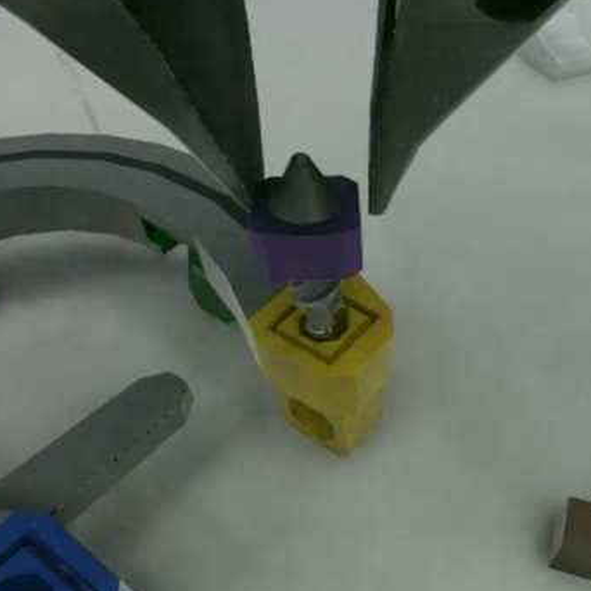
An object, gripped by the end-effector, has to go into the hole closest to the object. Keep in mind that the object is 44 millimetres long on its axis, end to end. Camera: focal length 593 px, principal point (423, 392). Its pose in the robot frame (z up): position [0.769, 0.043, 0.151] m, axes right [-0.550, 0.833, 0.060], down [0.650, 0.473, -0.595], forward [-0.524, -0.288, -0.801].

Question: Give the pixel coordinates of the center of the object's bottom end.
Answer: (321, 331)
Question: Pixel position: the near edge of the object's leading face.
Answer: (322, 340)
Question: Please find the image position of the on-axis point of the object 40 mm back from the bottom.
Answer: (302, 174)
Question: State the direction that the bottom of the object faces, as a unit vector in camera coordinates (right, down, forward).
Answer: [-0.04, 0.66, 0.75]
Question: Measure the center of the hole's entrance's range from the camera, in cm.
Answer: 14.8 cm
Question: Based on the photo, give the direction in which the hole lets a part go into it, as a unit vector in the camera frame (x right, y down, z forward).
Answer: [-0.06, 0.60, 0.80]
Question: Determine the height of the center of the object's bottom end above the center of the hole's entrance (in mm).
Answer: 1.2 mm
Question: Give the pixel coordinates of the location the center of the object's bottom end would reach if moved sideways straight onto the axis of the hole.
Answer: (322, 318)
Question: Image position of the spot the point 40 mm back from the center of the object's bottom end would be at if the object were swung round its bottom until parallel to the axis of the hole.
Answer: (304, 184)
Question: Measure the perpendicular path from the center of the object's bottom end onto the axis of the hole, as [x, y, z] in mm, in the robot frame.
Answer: [-3.6, -2.5, 0.0]
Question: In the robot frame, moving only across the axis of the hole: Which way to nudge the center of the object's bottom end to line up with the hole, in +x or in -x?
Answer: -x
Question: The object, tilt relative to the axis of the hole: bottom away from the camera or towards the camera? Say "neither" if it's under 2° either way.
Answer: Towards
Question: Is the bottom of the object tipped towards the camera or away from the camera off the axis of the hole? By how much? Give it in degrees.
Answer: Towards, 4.5°
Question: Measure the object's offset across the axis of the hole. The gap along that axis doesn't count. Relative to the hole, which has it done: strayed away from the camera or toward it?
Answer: toward
